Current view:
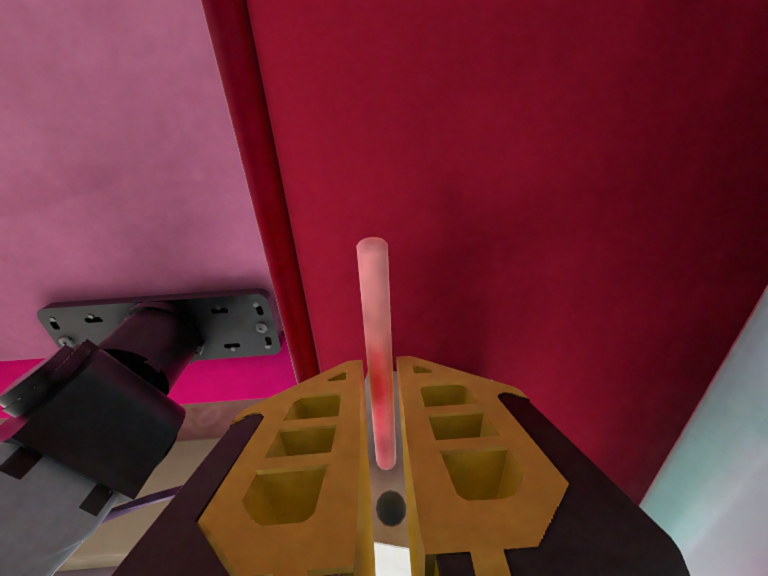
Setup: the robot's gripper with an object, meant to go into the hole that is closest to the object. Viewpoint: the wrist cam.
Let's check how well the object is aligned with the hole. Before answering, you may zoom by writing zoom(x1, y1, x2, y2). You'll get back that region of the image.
zoom(290, 376, 490, 576)
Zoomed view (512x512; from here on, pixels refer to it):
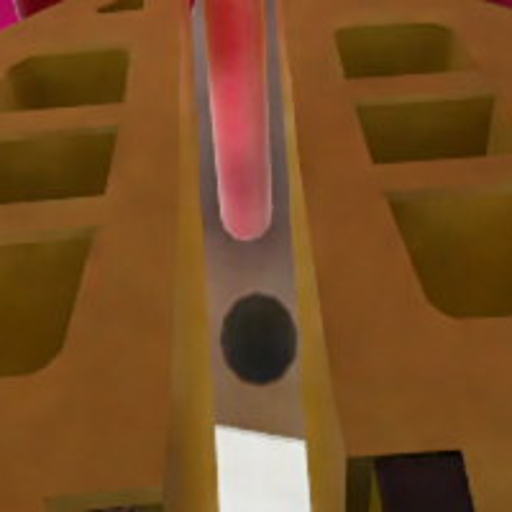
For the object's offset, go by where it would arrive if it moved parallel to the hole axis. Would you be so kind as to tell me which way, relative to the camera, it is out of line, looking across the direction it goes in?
Away from the camera
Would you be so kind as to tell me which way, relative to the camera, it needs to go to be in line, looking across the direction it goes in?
Toward the camera
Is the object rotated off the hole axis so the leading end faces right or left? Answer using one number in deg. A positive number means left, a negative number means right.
0
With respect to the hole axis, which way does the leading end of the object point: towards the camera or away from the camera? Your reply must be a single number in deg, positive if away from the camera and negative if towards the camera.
0
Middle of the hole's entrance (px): [258, 337]
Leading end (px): [246, 215]
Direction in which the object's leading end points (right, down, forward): [0.04, 0.86, 0.50]
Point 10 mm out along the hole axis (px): [255, 293]
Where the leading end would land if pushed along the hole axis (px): [247, 232]
